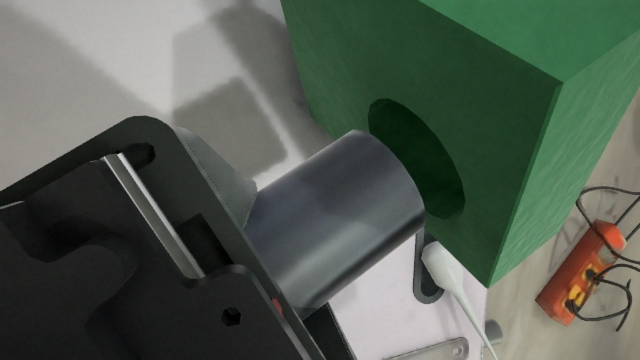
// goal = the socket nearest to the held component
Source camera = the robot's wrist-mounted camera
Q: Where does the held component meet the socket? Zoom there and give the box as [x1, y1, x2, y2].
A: [230, 0, 580, 350]
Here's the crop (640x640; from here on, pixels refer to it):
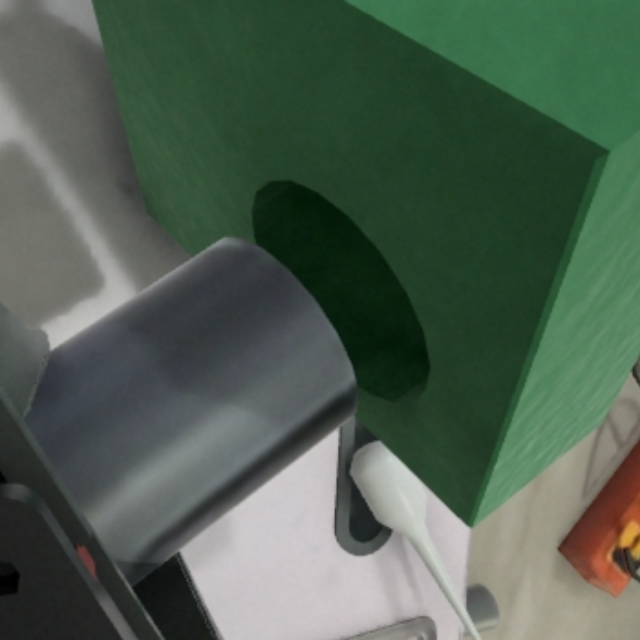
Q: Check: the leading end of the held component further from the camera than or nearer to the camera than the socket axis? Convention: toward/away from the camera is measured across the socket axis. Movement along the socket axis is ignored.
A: Further
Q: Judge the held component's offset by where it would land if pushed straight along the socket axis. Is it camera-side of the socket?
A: No.
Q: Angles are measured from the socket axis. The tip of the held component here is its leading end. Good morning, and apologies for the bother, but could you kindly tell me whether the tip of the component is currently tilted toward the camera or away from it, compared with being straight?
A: Away
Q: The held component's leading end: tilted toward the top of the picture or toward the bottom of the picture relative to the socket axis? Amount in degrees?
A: 0.8 degrees up
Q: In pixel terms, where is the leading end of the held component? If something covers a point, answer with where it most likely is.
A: (279, 331)
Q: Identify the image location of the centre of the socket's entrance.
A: (332, 294)
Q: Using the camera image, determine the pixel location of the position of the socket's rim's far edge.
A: (294, 321)
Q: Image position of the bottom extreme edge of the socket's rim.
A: (409, 403)
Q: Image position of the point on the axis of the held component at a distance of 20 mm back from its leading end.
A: (195, 391)
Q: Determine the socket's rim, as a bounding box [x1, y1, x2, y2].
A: [251, 180, 430, 402]
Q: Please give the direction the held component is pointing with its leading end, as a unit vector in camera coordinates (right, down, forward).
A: [0.80, -0.54, 0.26]
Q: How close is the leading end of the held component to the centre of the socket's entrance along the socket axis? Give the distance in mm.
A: 9.6 mm
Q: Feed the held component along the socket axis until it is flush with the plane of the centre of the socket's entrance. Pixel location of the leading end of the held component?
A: (319, 304)
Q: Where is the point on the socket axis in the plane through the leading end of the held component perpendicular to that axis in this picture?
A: (291, 323)
